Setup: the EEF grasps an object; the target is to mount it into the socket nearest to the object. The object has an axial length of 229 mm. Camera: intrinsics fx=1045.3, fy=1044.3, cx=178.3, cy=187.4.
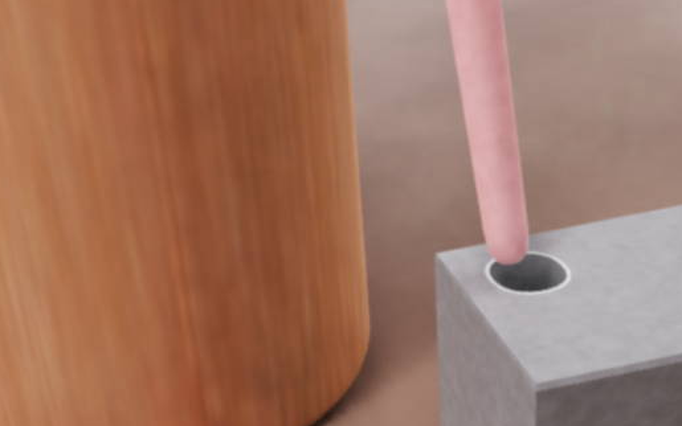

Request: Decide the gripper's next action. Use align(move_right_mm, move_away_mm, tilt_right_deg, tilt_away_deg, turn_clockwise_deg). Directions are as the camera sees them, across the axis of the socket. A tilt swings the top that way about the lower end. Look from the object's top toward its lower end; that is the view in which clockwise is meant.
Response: align(1.7, -0.3, 7, -4, 0)
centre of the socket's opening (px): (527, 272)
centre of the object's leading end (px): (510, 262)
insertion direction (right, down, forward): [0.14, 0.89, 0.44]
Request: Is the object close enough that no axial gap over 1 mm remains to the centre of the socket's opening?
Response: yes
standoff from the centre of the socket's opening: 0.9 mm
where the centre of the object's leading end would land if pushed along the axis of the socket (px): (510, 270)
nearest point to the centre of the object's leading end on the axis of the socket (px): (527, 264)
